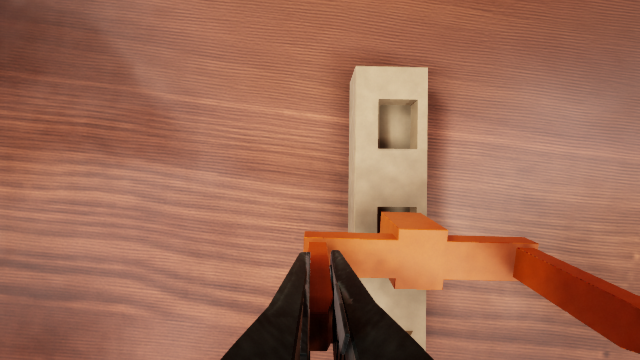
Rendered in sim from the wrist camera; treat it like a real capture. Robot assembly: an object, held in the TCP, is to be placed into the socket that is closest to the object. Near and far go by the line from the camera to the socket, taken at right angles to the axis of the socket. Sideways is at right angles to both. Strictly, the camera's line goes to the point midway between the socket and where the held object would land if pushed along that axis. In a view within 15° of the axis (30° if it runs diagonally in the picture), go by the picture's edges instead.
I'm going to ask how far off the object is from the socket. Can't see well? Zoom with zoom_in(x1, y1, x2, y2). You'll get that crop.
zoom_in(370, 160, 550, 340)
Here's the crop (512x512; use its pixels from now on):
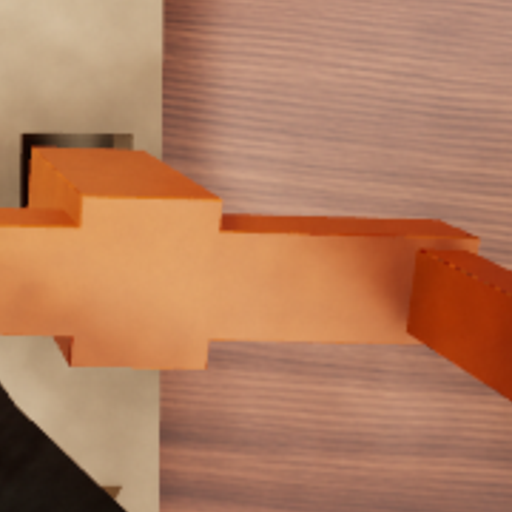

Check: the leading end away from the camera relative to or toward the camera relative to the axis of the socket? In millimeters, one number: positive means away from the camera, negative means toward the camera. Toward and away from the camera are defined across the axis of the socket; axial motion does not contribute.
-0.2

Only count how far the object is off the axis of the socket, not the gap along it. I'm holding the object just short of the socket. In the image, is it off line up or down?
down

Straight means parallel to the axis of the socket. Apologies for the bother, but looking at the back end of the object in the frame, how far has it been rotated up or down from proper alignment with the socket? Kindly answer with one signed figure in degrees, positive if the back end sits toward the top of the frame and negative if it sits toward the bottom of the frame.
-7°

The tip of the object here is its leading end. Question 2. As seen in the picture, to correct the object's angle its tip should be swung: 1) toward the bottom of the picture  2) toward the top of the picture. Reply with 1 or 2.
1
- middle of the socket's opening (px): (76, 204)
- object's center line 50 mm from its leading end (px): (206, 349)
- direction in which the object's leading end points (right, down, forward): [-0.02, -0.12, 0.99]
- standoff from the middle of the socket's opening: 6.8 mm
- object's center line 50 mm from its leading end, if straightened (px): (208, 298)
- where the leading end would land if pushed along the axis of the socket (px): (71, 210)
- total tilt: 8°
